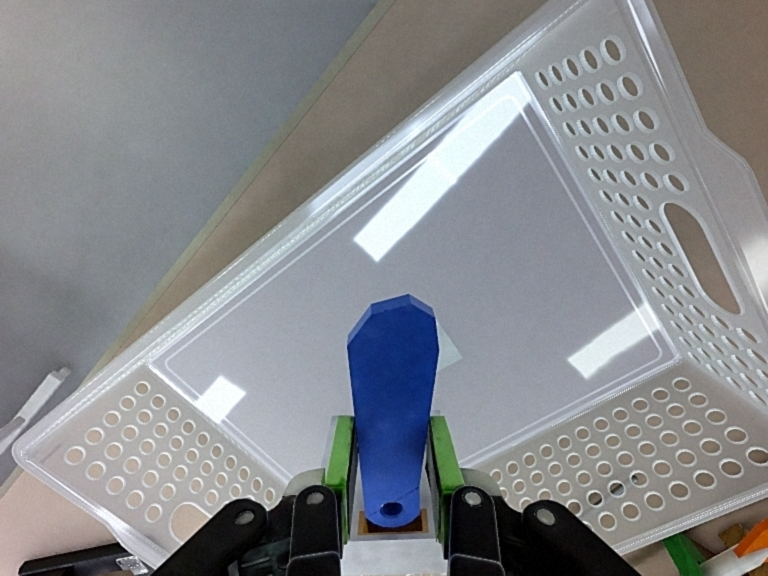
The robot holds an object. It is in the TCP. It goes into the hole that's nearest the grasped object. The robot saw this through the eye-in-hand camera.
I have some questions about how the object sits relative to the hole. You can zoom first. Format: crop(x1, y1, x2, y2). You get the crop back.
crop(280, 350, 500, 570)
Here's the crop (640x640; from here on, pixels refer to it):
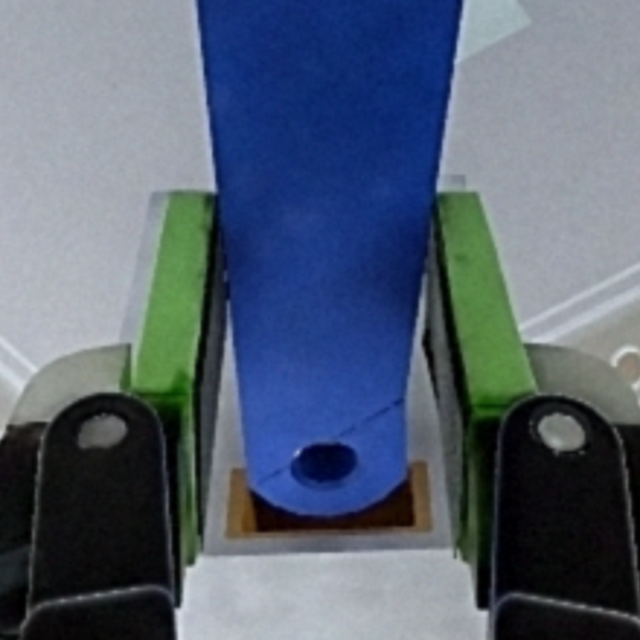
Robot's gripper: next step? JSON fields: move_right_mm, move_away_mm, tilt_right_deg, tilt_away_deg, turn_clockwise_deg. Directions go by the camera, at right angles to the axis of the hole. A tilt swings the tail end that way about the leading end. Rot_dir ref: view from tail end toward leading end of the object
{"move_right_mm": 0.3, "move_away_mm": 0.3, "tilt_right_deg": -5, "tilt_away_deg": 3, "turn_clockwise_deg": 3}
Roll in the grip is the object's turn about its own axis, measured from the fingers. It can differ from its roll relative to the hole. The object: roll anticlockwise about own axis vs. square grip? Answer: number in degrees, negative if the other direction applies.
2
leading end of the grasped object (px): (325, 493)
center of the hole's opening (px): (328, 499)
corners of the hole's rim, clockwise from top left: (246, 473), (411, 466), (415, 526), (241, 533)
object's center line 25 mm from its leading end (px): (326, 384)
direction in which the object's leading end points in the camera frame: [0.01, 0.90, 0.43]
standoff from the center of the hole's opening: 2 mm
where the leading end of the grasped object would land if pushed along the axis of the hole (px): (326, 501)
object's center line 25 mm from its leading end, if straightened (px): (311, 377)
